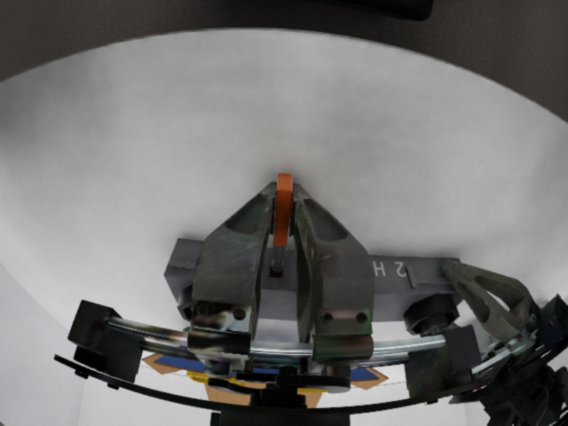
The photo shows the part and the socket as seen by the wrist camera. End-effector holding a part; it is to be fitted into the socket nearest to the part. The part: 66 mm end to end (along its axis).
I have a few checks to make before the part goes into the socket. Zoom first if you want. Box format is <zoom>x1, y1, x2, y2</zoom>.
<zoom>220, 210, 320, 310</zoom>
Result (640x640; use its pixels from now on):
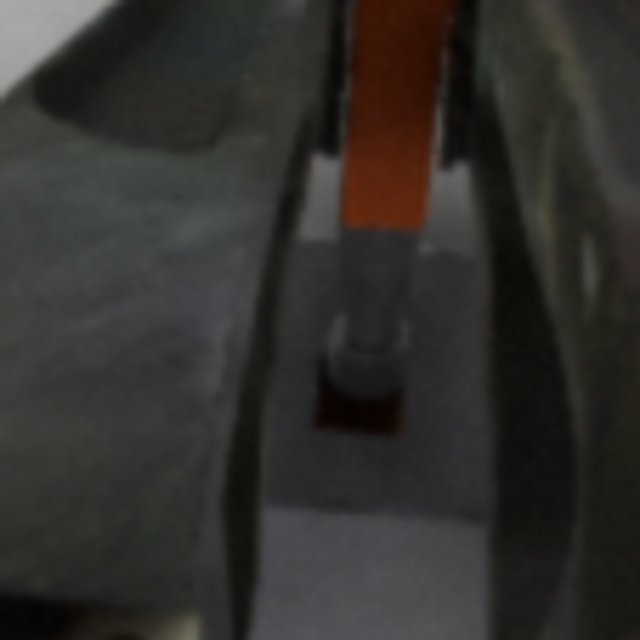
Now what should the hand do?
Tilt the part's rear end 8° closer to the camera, pivoting on its leading end. Shift the part 2 mm closer to the camera. Then push it straight in.
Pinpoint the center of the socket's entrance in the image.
(360, 396)
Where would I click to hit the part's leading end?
(366, 375)
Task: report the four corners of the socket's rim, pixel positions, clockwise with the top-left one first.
(319, 356), (406, 364), (403, 436), (313, 429)
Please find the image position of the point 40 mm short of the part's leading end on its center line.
(392, 66)
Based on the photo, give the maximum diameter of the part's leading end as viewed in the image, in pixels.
75 px
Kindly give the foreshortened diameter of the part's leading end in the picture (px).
54 px
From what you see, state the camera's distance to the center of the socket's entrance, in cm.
17.8 cm
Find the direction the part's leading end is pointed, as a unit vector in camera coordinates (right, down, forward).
[-0.07, 0.83, 0.55]
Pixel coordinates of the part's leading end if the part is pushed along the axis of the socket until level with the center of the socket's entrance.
(365, 383)
